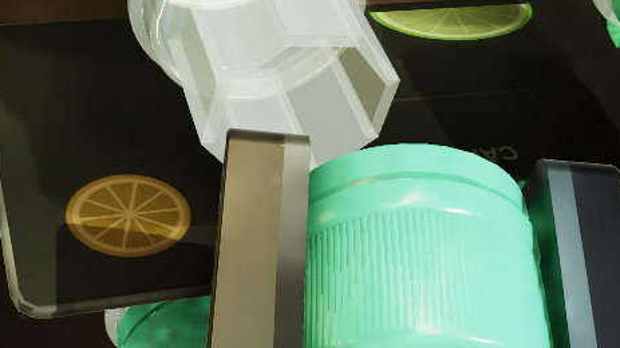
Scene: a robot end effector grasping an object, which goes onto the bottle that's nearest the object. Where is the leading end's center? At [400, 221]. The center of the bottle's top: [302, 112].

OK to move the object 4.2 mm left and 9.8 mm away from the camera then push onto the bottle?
Not yet. That move goes the wrong way. Swing the object's back end 17° right, pivoting on its leading end. Move the object 4.2 mm left and 9.8 mm towards the camera. Then push it straight on.
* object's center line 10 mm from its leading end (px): [408, 312]
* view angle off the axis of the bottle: 47°
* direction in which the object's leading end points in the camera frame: [-0.05, -0.72, 0.69]
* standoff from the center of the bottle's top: 9.7 mm
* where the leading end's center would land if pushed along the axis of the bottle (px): [367, 152]
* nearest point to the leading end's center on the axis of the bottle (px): [333, 183]
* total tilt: 18°
